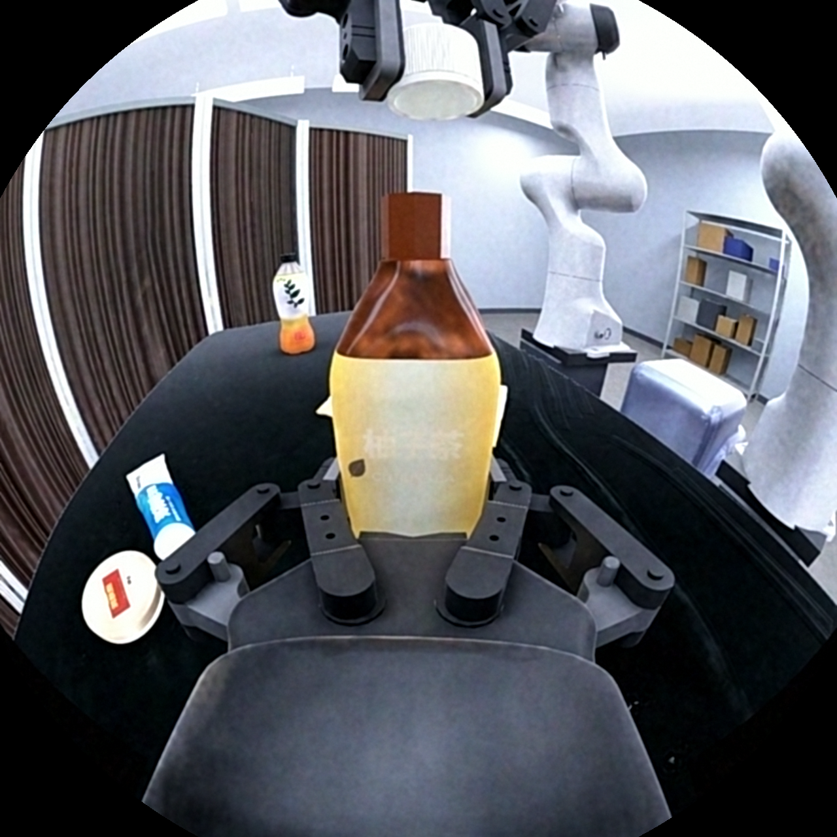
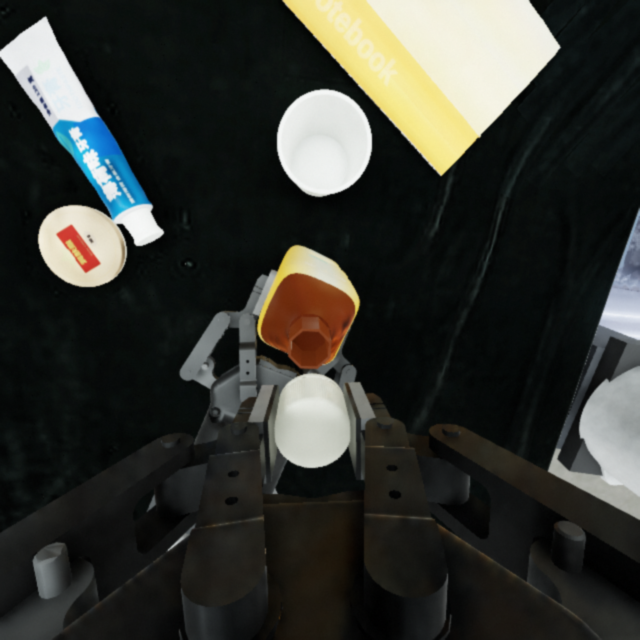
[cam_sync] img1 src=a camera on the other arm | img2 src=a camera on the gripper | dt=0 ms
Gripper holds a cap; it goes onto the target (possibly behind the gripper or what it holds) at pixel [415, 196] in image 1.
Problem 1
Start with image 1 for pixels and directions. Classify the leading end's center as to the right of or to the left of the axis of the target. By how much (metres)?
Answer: right, 0.0063 m
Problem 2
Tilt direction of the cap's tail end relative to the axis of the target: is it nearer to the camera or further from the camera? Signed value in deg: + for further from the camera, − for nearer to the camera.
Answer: +4
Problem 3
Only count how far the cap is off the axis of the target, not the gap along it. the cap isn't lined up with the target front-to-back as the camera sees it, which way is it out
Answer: forward, toward the camera
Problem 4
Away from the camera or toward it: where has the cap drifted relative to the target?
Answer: Toward it
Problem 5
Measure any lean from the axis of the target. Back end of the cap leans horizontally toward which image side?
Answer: Left
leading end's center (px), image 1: (435, 102)
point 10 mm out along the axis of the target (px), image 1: (415, 169)
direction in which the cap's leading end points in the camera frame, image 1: [0.04, 0.90, 0.44]
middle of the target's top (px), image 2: (309, 349)
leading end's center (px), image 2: (311, 404)
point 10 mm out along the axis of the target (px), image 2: (309, 356)
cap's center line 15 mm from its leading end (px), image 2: (312, 421)
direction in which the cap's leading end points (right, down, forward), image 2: [-0.04, -0.20, 0.98]
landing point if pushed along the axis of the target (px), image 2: (310, 373)
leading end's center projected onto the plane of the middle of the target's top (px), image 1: (435, 191)
